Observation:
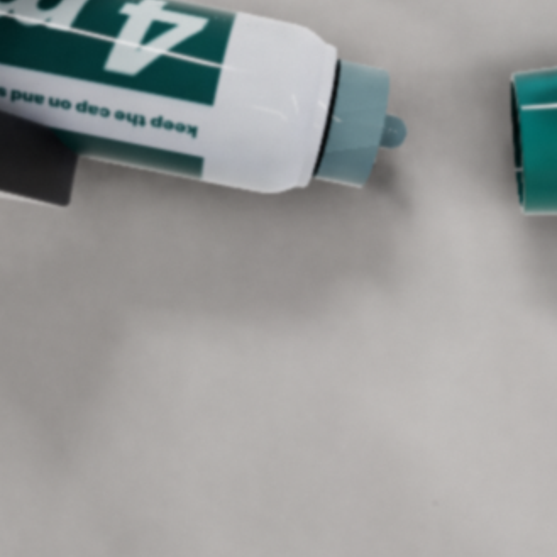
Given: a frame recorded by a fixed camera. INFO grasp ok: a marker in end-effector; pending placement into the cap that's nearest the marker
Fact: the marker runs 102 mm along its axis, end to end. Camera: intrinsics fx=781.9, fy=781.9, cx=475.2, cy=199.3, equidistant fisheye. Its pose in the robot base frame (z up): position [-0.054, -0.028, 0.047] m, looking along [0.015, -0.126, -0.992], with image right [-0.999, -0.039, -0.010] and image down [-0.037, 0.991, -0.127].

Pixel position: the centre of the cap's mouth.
(516, 143)
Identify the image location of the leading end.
(407, 135)
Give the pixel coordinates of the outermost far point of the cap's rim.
(513, 143)
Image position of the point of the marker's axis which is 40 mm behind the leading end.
(34, 58)
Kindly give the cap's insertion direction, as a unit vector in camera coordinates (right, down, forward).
[1.00, -0.08, 0.00]
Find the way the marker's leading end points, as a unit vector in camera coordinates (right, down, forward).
[0.93, 0.19, 0.30]
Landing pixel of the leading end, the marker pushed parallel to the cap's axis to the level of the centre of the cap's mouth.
(515, 127)
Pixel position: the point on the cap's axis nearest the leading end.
(407, 152)
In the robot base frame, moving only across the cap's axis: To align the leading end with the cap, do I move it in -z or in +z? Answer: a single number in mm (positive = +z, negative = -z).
0.4
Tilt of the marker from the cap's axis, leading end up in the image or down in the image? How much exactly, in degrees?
down, 16 deg
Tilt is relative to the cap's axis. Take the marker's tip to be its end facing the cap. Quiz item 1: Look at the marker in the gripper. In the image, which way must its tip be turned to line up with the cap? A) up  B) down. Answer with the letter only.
A
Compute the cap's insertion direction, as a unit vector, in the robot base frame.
[-0.99, -0.11, 0.00]
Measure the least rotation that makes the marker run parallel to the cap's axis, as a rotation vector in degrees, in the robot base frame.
[-2, 19, 13]
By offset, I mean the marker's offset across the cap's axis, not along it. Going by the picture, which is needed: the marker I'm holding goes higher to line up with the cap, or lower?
lower
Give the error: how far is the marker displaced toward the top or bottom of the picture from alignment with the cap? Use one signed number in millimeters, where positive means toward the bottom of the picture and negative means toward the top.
-1.7 mm
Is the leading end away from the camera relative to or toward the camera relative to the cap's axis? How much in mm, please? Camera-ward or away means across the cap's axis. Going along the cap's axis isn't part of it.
Hard to tell from this view: somewhere between 9.0 mm toward and 4.0 mm away. A closer look or another angle would help.
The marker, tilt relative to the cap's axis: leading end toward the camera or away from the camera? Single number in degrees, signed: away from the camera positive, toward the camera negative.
17
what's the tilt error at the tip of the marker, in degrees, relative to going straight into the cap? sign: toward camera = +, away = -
-17°
